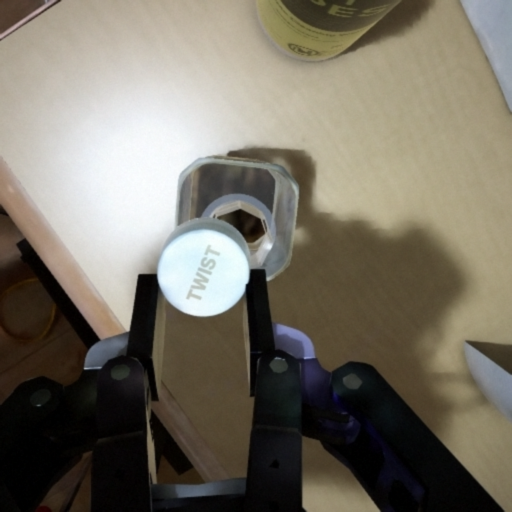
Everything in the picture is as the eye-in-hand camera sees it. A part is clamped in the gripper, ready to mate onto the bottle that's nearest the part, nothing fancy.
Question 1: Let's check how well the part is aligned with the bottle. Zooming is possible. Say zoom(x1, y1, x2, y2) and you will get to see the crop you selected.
zoom(130, 150, 340, 360)
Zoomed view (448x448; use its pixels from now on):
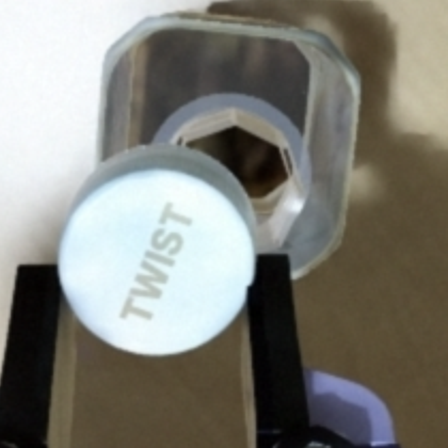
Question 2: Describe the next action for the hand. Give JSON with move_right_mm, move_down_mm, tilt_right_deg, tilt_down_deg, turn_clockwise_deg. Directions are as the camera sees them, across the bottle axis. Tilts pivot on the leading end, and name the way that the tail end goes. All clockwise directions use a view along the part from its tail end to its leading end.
{"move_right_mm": 12.0, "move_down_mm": -5.7, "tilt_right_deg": 0, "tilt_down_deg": 0, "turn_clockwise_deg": 0}
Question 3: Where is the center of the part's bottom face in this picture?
(161, 235)
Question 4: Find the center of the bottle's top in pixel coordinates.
(230, 192)
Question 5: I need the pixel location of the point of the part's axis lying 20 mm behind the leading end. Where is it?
(156, 263)
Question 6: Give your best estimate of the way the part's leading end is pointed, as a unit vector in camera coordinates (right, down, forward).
[-0.05, -0.20, 0.98]
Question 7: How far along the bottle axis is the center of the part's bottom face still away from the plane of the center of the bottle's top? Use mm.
Unclear from nearly end-on: roughly 4 to 24 mm. A look from the side would help.
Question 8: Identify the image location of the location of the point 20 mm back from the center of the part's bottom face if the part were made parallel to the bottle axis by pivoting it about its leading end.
(157, 263)
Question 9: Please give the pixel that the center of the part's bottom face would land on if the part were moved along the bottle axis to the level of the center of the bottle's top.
(164, 224)
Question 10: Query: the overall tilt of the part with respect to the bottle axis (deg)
0°
